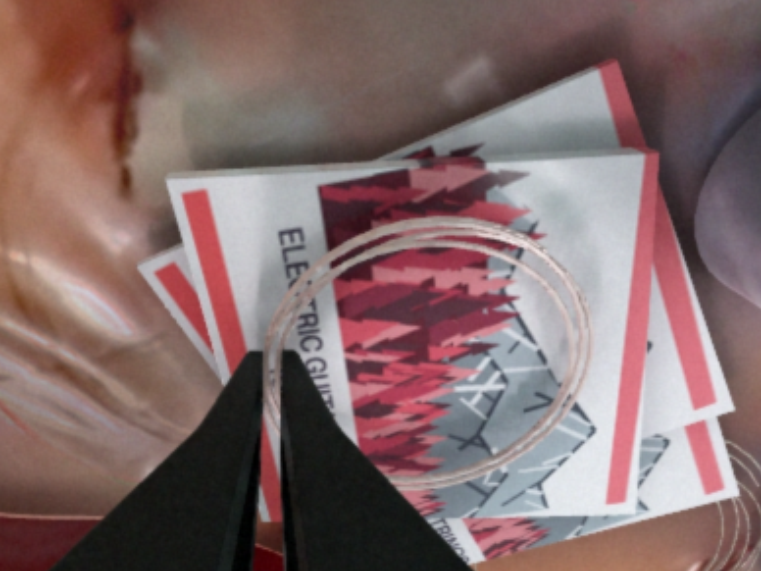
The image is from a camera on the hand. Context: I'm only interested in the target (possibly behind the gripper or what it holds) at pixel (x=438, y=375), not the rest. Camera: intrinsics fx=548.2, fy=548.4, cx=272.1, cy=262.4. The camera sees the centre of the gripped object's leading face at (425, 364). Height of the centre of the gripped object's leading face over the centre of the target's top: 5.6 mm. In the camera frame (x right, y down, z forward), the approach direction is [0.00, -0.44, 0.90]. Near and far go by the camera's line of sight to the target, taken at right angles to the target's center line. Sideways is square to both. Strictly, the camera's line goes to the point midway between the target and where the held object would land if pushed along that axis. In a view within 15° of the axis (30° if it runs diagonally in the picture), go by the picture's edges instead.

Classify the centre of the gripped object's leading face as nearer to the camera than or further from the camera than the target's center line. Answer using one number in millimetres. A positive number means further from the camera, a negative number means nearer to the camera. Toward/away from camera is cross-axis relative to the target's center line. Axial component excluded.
-9
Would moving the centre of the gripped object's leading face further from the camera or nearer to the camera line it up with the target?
further
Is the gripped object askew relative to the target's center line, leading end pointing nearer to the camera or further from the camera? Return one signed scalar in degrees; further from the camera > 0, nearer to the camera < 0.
0.6
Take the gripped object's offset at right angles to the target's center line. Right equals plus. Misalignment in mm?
-2 mm
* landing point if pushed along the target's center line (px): (418, 349)
